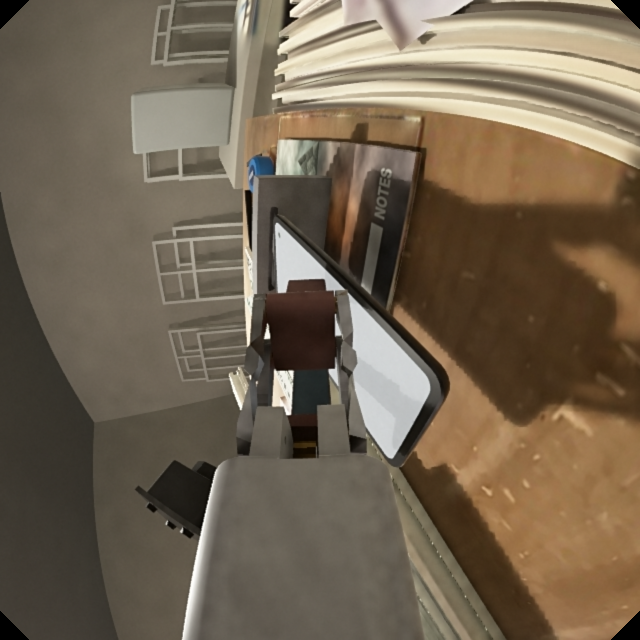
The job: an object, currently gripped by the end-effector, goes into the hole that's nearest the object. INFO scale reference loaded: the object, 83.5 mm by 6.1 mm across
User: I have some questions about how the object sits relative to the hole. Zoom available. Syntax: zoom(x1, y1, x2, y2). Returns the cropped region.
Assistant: zoom(180, 160, 520, 500)
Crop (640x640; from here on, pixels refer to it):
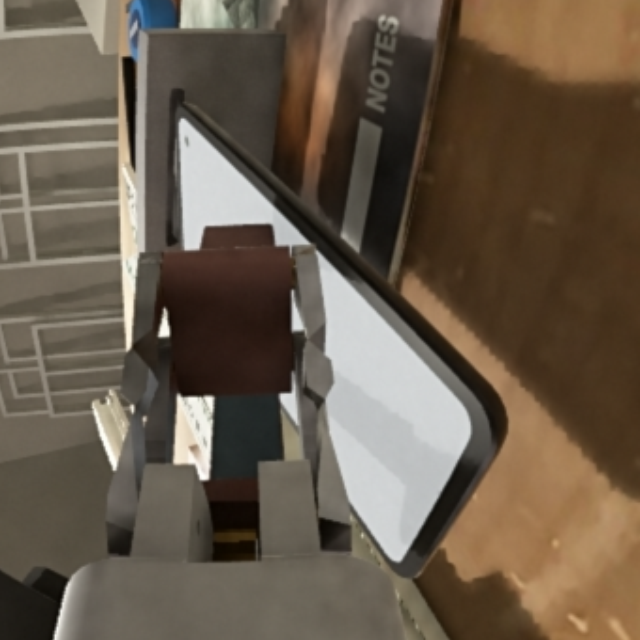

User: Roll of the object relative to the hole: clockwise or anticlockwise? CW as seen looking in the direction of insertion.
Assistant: Anticlockwise

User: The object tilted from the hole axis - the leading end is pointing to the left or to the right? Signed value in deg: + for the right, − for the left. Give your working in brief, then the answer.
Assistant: Leading end at [183, 183]
50 mm back along its center line: [228, 238]
If it were straight, that would be at [225, 234]
The difference has a component of 2.4 px to the right
At about 2.49 px/mm, that's 2.4 / 2.49 = 1.0 mm
Its back end leans asin(1.0 / 50) = 1° that way, so its leading end points to the left
=> -1

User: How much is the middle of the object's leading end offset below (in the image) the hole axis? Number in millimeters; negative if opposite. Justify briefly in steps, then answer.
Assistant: Leading end at [183, 183], hole at [174, 171]
Gap along the axis ≈ 20.7 mm
Pushed straight in, it lands at [169, 166]
Its miss has a component of 6.1 px toward the top of the picture
Scale that way ≈ 1.86 px/mm
Offset = 6.1 / 1.86 = 3.3 mm
=> -3.3

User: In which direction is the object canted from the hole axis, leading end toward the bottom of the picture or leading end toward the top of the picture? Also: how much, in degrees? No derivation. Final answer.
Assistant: Up, 3 degrees

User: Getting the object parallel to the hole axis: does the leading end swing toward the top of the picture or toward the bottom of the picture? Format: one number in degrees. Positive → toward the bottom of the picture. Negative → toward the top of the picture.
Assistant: 3
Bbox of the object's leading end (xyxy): [174, 110, 191, 248]
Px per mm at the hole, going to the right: 2.0
